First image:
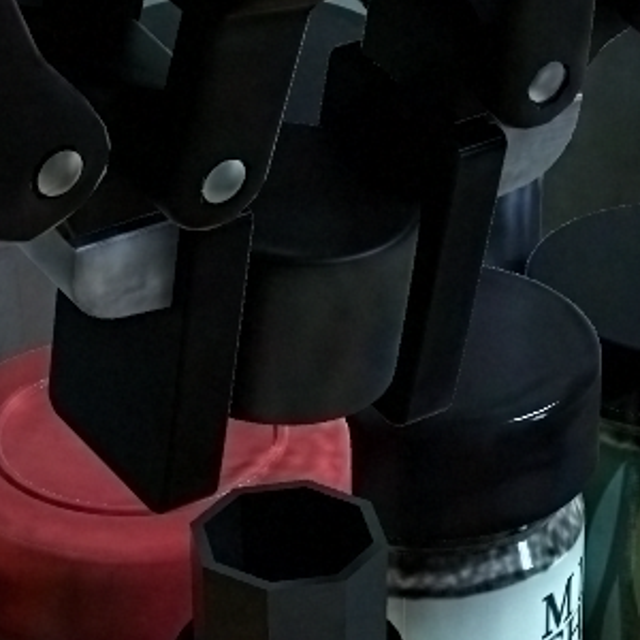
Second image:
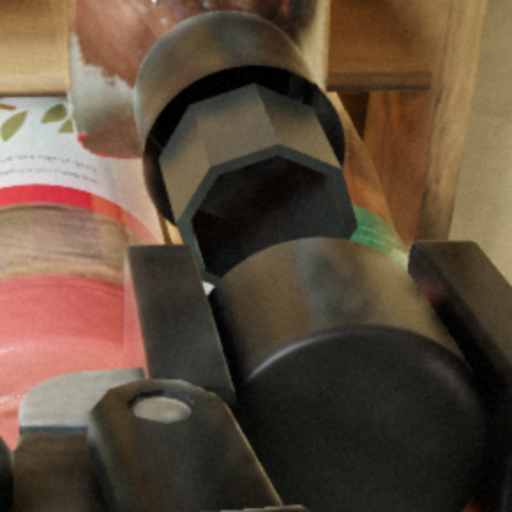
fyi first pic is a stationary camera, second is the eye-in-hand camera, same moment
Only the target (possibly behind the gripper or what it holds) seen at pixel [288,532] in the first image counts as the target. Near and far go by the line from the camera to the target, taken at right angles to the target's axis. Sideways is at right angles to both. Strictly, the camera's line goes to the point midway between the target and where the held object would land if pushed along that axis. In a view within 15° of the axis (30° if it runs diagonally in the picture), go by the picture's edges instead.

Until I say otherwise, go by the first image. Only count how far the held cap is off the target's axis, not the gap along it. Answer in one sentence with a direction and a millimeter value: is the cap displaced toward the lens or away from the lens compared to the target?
It is displaced 1.2 mm away from the lens.
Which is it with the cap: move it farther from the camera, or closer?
Move it closer to the camera, 1.2 mm.
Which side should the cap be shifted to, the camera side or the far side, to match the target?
The camera side, 1.2 mm.
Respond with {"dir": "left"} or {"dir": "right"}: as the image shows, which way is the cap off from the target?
{"dir": "left"}
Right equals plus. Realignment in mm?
1.4 mm
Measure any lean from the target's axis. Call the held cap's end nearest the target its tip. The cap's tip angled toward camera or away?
away
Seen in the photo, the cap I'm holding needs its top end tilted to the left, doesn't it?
Yes
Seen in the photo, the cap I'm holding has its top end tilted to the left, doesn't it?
No
